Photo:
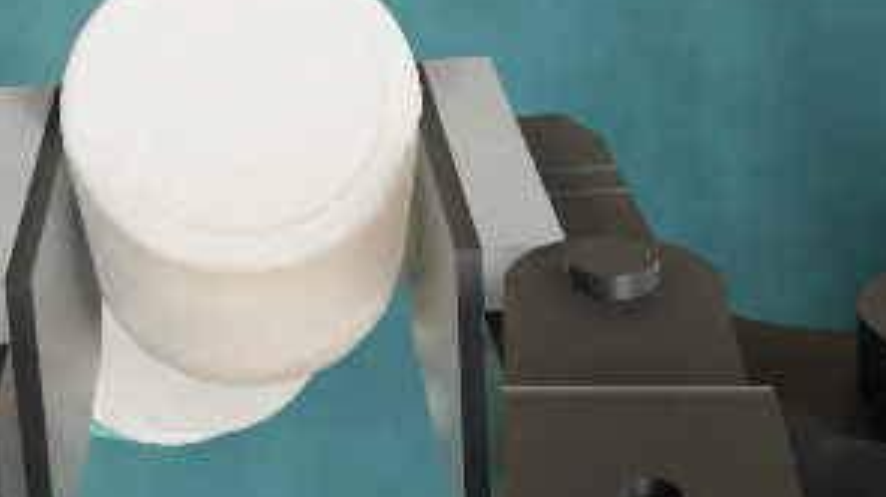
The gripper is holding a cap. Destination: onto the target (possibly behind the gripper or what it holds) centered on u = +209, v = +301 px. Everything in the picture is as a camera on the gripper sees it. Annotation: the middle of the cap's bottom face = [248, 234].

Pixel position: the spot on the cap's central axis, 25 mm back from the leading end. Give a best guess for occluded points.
[240, 101]
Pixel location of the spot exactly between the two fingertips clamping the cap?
[250, 227]
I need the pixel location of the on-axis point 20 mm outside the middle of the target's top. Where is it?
[270, 290]
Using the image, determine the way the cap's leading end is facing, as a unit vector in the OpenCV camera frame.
[0.01, 0.51, 0.86]
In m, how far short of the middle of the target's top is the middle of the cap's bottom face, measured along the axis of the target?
Unclear from nearly end-on: roughly 0.0040 to 0.0230 m. A look from the side would settle it.
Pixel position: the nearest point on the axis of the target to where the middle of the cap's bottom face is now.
[245, 295]
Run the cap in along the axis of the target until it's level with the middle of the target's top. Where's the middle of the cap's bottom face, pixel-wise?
[212, 244]
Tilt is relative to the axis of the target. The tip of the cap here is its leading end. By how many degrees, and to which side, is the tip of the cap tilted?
15.1° to the right
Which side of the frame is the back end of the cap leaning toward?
Left
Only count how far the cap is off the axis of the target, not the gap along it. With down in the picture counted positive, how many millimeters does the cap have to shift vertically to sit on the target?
4.8 mm
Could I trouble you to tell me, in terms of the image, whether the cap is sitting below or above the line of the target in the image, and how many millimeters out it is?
Above, 4.8 mm
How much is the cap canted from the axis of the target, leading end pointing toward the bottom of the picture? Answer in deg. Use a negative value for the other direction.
17.2
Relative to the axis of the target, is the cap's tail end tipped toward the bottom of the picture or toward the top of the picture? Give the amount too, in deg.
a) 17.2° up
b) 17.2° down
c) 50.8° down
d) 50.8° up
a
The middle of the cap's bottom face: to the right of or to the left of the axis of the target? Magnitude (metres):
Right, 0.0002 m
